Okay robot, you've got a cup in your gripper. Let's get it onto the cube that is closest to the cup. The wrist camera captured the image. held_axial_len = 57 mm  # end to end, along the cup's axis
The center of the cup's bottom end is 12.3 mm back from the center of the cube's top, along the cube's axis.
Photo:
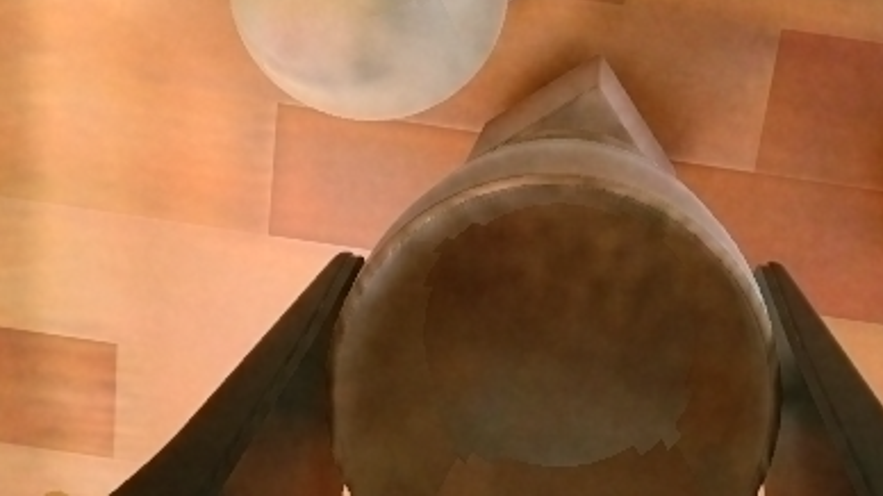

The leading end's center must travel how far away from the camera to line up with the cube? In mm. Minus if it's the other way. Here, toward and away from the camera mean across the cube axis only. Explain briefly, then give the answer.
Leading end at (567, 252), cube at (573, 196)
Gap along the axis ≈ 12.3 mm
Pushed straight on, it lands at (570, 224)
Its miss has a component of 28.7 px farther from the camera
Scale that way ≈ 5.39 px/mm
Offset = 28.7 / 5.39 = 5.3 mm
So: -5.3

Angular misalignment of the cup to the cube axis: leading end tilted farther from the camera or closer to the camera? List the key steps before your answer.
Leading end at (567, 252)
50 mm back along its center line: (555, 372)
If it were straight, that would be at (544, 431)
The difference has a component of 57.2 px closer to the camera
At about 8.11 px/mm, that's 57.2 / 8.11 = 7.1 mm
Its rear end leans asin(7.1 / 50) = 8° that way, so its leading end points farther from the camera
So: farther
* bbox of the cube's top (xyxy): [459, 85, 685, 301]
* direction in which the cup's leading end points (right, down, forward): [0.00, -0.09, 1.00]
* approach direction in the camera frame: [0.03, -0.22, 0.97]
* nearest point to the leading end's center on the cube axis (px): (569, 222)
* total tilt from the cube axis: 8°
